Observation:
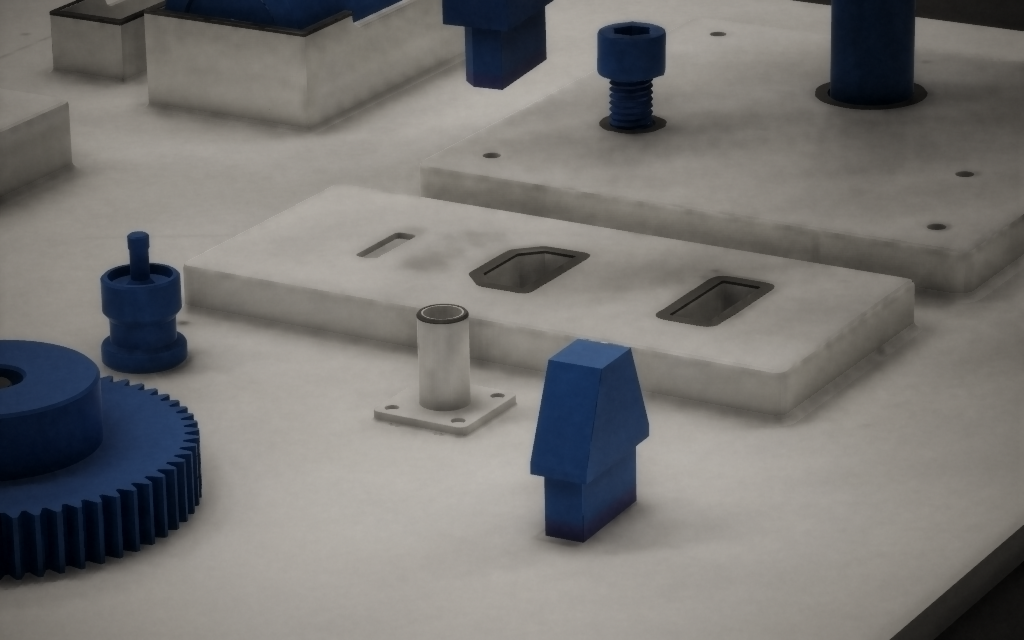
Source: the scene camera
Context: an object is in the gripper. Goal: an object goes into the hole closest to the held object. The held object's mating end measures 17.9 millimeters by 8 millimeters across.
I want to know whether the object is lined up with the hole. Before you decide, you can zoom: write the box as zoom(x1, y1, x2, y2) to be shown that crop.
zoom(300, 0, 750, 450)
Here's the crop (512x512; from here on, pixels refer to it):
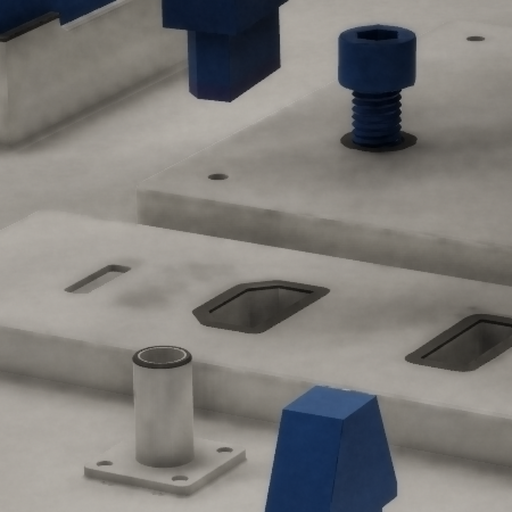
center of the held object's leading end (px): [231, 82]
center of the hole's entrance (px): [255, 304]
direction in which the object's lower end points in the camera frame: [0.02, 0.93, 0.37]
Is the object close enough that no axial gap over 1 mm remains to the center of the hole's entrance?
no
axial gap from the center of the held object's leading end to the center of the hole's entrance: 33.8 mm
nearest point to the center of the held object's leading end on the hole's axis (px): [251, 88]
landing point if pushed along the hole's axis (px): [236, 297]
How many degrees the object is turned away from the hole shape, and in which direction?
4° counterclockwise
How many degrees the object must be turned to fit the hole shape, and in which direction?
4° clockwise
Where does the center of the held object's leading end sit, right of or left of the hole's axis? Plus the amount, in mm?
left, 2.9 mm
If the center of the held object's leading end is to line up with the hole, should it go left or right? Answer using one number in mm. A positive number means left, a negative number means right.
-2.9
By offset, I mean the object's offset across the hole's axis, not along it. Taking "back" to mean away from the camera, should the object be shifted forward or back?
forward
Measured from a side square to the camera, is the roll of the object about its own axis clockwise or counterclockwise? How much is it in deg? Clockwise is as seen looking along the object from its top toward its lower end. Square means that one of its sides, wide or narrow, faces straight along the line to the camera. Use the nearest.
clockwise, 25°
